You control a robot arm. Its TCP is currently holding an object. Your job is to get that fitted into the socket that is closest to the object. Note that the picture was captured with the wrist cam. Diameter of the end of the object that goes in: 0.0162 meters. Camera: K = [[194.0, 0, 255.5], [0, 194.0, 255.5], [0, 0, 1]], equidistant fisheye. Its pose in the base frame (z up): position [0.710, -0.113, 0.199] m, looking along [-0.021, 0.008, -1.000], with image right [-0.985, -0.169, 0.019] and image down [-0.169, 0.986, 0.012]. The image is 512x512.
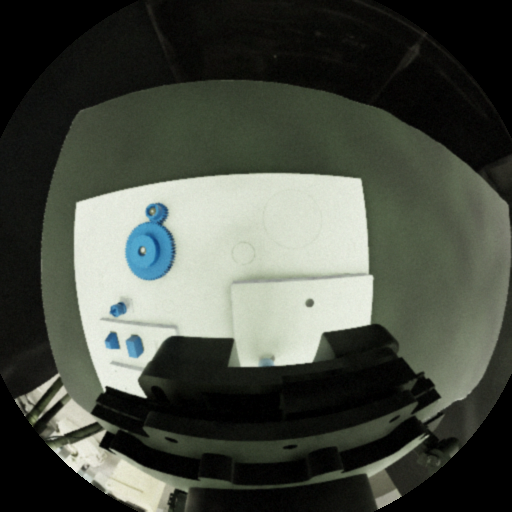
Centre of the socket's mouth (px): (267, 359)
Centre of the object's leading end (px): (266, 365)
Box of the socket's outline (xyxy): [258, 352, 275, 365]
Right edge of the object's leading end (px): (274, 364)
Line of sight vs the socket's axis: 31.5°
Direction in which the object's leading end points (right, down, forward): [0.02, 0.26, 0.96]
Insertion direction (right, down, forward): [-0.02, -0.01, 1.00]
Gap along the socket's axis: 14.4 mm
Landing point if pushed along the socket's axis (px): (265, 358)
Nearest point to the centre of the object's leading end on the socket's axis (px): (268, 366)

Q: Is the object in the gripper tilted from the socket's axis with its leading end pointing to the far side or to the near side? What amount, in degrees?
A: Unclear from this view: probably between 9.0° to the far side and 39.0° to the far side. I'd look again from closer, or from another side.

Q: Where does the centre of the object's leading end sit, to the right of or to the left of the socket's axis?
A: Left

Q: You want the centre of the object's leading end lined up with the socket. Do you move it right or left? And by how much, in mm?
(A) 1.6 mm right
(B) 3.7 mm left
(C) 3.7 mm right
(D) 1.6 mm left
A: A

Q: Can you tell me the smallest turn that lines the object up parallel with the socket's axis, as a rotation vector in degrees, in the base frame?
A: [-15, -5, 0]

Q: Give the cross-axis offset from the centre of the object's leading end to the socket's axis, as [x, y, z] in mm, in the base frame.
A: [-2.1, 1.3, 0.0]

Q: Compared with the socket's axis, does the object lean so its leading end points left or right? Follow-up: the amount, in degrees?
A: Hard to tell from this view: somewhere between 24.0° left and 6.0° right. I'd look again from closer, or from another side.
